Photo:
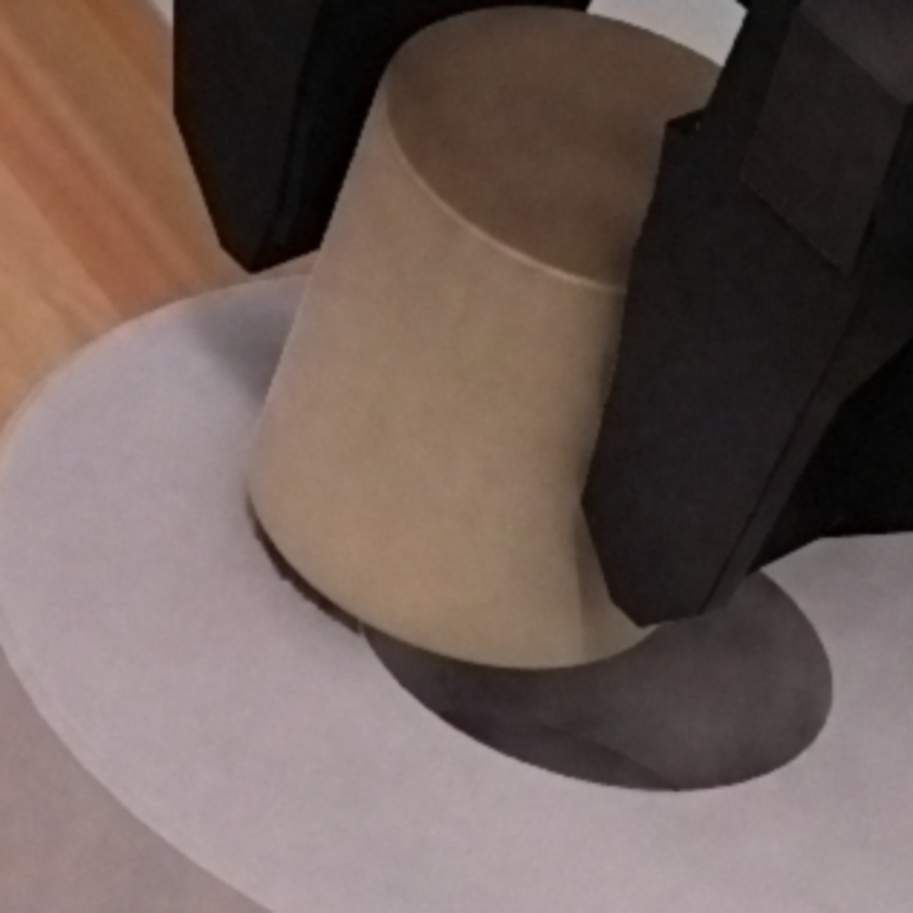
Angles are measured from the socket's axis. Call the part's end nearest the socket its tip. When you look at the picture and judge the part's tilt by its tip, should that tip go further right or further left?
The tip should go further right.
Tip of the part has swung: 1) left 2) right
1
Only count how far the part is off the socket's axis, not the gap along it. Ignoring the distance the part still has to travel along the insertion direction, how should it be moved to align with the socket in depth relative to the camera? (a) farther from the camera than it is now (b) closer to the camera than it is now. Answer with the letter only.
b
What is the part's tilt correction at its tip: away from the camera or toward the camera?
The tip needs 2° toward the camera.
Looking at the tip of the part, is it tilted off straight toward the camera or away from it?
Away
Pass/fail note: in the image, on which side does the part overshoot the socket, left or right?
Left
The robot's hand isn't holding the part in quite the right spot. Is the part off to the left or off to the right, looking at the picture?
It's off to the left.
